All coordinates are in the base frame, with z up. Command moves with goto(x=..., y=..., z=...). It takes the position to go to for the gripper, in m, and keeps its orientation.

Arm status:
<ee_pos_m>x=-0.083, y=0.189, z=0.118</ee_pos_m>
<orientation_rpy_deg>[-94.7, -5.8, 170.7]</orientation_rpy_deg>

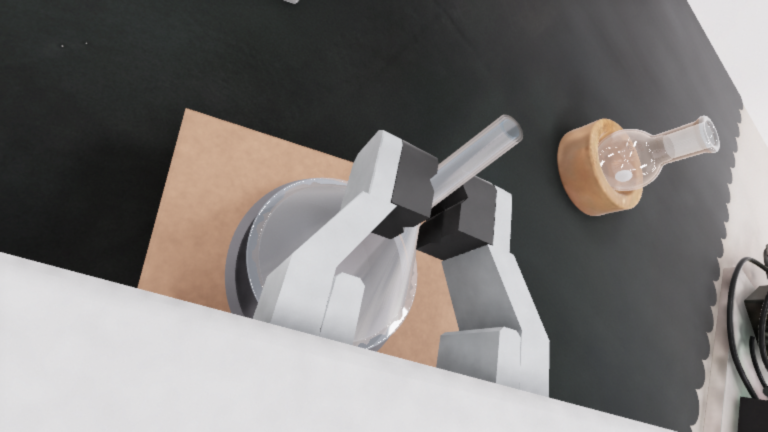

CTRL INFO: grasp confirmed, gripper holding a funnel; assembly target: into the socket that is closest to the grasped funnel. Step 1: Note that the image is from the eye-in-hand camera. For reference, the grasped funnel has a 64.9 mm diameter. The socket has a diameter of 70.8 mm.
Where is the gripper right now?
x=-0.083, y=0.189, z=0.118
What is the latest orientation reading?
[-94.7, -5.8, 170.7]
